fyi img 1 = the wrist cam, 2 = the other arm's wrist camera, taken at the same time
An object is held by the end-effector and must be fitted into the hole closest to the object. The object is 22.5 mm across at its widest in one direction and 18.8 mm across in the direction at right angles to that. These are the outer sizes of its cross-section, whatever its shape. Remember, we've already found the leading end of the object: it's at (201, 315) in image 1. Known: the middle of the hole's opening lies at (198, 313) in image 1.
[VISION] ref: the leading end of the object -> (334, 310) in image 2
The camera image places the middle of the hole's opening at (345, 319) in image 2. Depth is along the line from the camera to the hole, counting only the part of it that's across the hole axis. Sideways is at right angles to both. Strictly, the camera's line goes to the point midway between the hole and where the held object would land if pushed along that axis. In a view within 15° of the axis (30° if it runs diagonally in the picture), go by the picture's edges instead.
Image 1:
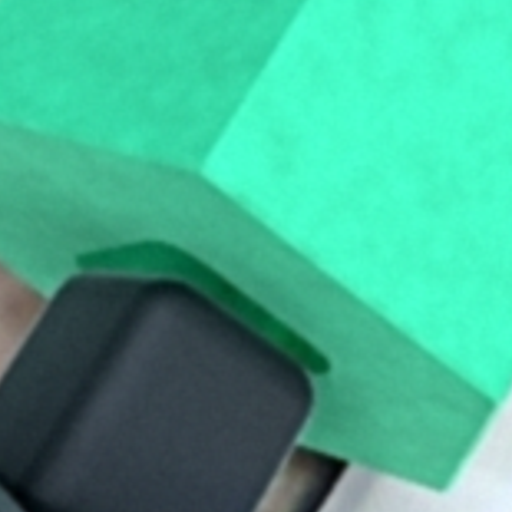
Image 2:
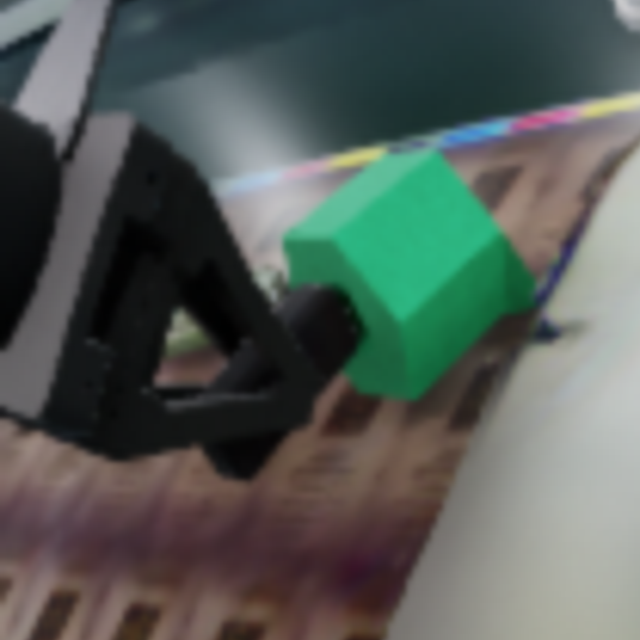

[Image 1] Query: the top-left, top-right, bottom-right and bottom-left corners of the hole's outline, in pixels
(61, 258), (169, 235), (349, 372), (222, 378)
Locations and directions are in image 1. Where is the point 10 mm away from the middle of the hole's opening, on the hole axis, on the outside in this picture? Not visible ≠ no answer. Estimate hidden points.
(140, 408)
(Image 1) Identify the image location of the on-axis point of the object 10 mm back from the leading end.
(141, 415)
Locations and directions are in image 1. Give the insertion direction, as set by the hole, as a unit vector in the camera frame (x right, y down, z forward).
[0.47, -0.71, 0.52]
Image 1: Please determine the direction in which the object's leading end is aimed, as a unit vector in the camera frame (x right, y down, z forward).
[0.48, -0.75, 0.45]
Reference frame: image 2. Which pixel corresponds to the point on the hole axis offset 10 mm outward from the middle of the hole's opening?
(322, 341)
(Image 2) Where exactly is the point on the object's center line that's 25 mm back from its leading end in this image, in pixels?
(281, 370)
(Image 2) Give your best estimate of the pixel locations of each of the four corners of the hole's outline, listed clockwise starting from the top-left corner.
(311, 283), (344, 284), (380, 356), (346, 353)
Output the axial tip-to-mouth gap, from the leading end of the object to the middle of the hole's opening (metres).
0.0012
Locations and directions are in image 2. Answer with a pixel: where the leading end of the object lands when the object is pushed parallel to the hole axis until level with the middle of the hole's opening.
(337, 307)
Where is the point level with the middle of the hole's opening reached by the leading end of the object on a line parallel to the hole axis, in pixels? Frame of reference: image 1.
(208, 303)
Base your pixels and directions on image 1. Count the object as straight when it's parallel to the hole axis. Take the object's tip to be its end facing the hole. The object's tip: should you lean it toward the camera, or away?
away
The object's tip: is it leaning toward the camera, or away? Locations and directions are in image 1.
toward
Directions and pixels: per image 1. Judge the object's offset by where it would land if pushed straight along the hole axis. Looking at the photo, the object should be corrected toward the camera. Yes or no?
No
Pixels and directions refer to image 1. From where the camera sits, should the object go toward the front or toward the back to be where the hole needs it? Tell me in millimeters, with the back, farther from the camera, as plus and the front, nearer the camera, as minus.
+4.2 mm
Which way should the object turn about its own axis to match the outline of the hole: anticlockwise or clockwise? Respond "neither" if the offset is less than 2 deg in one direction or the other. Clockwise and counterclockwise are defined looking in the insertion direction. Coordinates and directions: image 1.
anticlockwise
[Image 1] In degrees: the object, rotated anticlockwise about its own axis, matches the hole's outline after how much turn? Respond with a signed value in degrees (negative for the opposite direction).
4
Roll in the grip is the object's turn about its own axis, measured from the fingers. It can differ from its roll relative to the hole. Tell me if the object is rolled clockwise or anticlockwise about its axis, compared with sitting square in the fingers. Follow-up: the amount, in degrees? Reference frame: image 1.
1 deg anticlockwise
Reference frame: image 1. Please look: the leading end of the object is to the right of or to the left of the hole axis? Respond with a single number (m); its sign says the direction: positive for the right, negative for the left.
0.0003
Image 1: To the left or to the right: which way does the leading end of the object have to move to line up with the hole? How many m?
0.0003 m left
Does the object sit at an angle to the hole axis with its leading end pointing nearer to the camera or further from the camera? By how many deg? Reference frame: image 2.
0 deg
